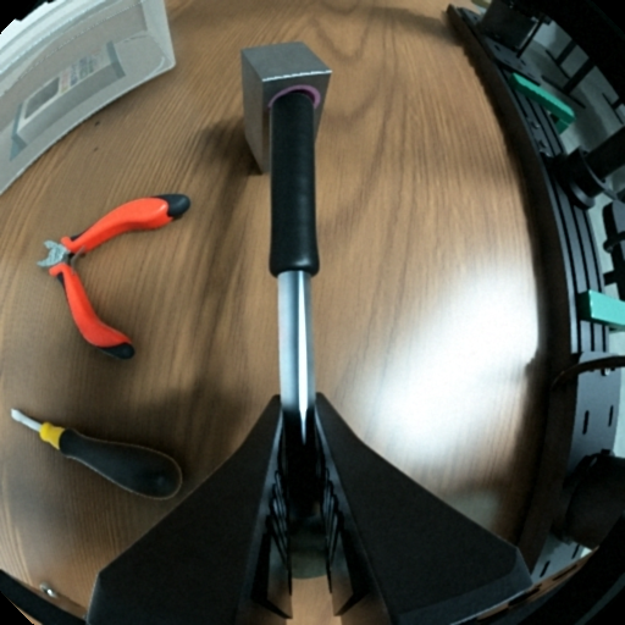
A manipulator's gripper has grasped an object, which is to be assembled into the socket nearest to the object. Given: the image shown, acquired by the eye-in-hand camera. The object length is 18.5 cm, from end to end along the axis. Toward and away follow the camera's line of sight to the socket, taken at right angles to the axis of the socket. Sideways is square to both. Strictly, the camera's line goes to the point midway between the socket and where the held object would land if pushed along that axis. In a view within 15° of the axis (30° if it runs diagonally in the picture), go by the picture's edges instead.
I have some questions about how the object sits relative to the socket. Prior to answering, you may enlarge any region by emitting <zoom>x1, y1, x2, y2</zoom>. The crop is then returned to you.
<zoom>210, 50, 400, 240</zoom>
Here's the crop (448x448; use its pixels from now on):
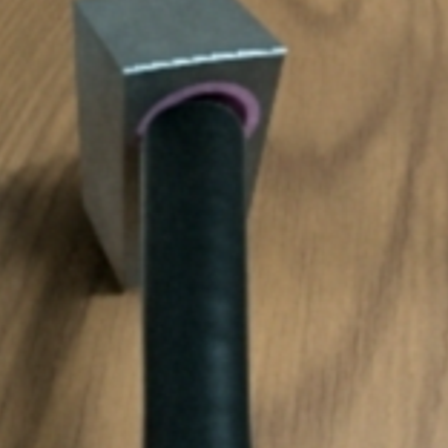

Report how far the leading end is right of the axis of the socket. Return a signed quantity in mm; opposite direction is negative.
-0.3

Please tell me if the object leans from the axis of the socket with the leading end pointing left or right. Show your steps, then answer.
Leading end at (194, 124)
50 mm back along its center line: (194, 321)
If it were straight, that would be at (312, 307)
The difference has a component of 105.4 px left
At about 6.38 px/mm, that's 105.4 / 6.38 = 16.5 mm
Its back end leans asin(16.5 / 50) = 19° that way, so its leading end points right
=> Right

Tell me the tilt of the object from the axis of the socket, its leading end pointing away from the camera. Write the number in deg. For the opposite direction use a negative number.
10

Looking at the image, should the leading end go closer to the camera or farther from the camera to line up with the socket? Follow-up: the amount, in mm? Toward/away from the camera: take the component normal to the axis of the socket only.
Farther, 4.7 mm

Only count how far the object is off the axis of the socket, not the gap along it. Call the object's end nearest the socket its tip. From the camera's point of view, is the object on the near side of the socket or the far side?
The near side.
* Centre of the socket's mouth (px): (198, 127)
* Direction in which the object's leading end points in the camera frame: [-0.03, -0.98, 0.18]
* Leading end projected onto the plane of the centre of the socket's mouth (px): (188, 114)
